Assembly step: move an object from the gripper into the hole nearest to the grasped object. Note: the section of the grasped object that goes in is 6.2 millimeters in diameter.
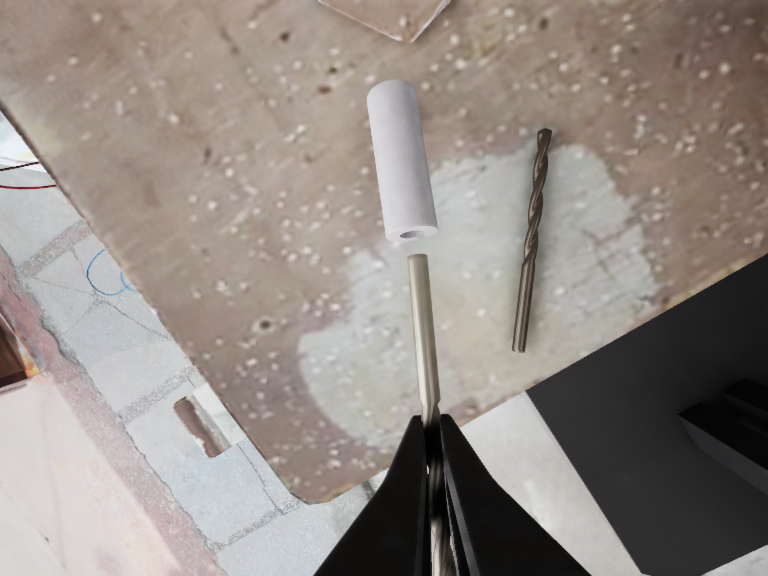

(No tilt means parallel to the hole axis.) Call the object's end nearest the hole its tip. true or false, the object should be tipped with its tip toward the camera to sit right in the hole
true
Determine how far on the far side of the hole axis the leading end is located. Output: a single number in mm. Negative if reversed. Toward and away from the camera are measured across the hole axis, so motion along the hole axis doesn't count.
+4.2
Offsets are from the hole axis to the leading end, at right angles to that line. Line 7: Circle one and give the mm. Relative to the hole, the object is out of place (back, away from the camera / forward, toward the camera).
Back, away from the camera, 4.2 mm
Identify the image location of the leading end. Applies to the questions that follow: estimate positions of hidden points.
[417, 256]
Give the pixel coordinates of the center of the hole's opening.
[412, 234]
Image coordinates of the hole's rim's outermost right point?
[424, 232]
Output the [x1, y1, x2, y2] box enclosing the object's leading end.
[406, 253, 427, 259]
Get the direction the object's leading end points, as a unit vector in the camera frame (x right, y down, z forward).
[-0.07, -0.98, 0.17]
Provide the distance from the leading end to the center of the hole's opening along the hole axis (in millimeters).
5.8
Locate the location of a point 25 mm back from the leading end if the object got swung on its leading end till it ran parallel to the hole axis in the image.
[429, 339]
